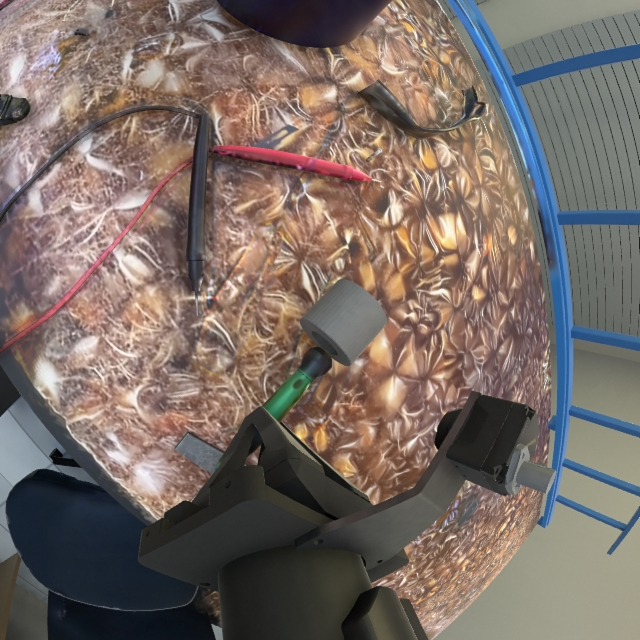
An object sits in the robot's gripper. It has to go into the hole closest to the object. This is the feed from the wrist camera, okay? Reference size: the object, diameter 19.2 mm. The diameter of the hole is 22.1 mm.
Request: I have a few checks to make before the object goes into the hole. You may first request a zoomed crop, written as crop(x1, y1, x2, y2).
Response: crop(220, 320, 350, 450)
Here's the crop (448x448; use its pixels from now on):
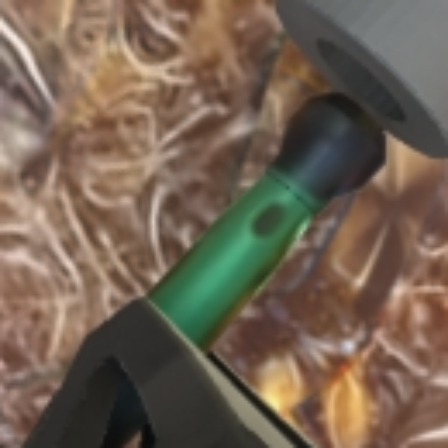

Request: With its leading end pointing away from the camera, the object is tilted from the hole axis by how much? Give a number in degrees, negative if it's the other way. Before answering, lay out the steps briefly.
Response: If it were straight, the object would be seen about 79° from end-on
It's seen about 78° from end-on
Its back end leans 79 - 78 = 1° closer to the camera, so its leading end points farther from the camera
Final answer: 1

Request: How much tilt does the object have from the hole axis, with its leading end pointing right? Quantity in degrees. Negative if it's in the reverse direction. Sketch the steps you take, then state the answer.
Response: Leading end at (359, 115)
30 mm back along its center line: (252, 237)
If it were straight, that would be at (248, 234)
The difference has a component of 4.7 px right
At about 5.54 px/mm, that's 4.7 / 5.54 = 0.8 mm
Its back end leans asin(0.8 / 30) = 2° that way, so its leading end points left
Final answer: -2

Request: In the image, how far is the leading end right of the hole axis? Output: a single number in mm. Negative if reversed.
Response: 4.2

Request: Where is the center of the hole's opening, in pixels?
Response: (360, 80)

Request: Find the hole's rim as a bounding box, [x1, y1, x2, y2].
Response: [315, 38, 406, 122]

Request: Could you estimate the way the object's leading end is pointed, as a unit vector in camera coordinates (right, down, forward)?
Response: [0.64, -0.71, 0.28]

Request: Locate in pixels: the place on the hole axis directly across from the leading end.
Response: (344, 97)

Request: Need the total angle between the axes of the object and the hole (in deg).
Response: 2
